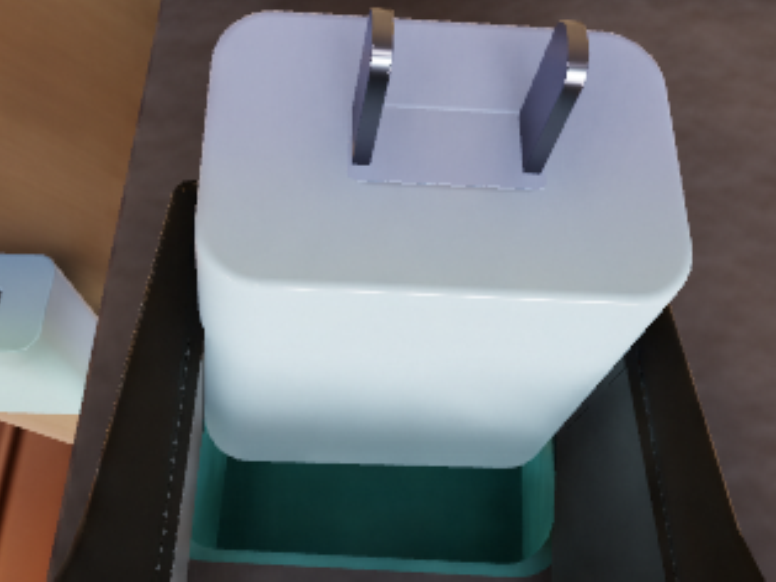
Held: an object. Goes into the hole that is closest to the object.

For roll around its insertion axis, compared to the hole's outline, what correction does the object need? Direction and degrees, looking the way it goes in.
Clockwise 3°
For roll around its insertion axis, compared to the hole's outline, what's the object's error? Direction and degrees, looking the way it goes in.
Counterclockwise 3°
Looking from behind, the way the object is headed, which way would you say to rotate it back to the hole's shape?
Clockwise.
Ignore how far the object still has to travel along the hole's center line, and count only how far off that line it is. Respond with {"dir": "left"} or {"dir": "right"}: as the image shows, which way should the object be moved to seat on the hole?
{"dir": "left"}
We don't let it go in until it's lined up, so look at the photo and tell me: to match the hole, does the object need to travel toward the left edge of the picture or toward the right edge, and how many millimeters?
Toward the left edge, 1.6 mm
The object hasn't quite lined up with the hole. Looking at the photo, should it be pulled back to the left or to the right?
It should be pulled back to the left.
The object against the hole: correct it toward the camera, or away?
toward the camera
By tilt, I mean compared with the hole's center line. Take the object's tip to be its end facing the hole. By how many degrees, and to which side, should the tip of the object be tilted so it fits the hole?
7° to the right
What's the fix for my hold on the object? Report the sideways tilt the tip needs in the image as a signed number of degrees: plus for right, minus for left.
7°
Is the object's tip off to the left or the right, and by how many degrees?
The left, 7°
